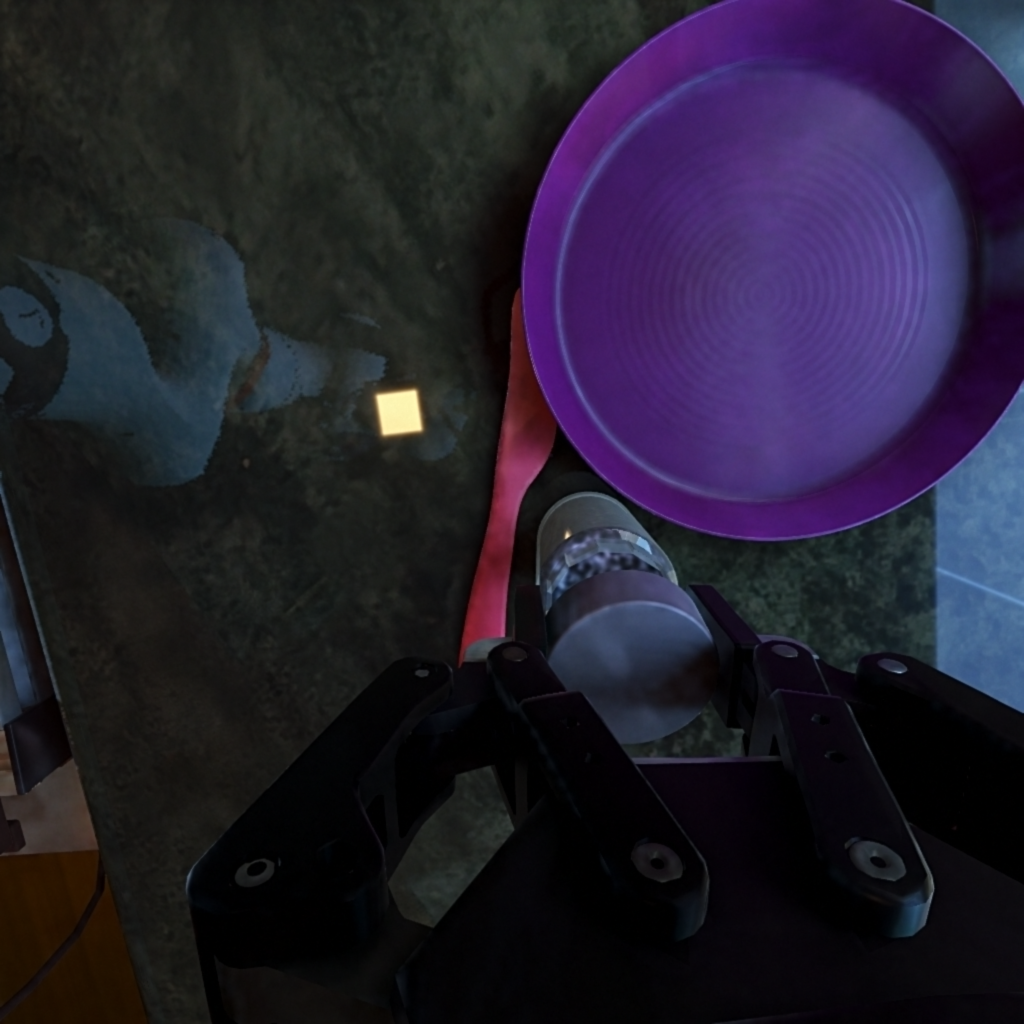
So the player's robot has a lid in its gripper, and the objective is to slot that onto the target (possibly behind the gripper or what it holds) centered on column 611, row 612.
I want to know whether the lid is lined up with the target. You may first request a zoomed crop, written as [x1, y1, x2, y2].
[520, 490, 790, 760]
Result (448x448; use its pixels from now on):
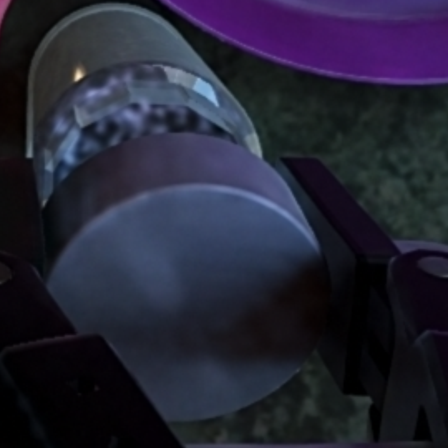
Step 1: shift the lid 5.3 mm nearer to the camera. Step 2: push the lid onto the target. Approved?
No. Tilt the lid's rear end 14.0 degrees nearer to the camera, pivoting on its leading end. Then make that move, and slide it straight on.
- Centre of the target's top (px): (152, 202)
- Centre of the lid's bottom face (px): (166, 250)
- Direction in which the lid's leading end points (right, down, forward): [-0.01, -0.40, 0.92]
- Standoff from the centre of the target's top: 7.7 mm
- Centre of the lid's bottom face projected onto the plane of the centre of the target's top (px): (159, 232)
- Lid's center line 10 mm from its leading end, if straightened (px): (174, 276)
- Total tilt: 14.1 degrees
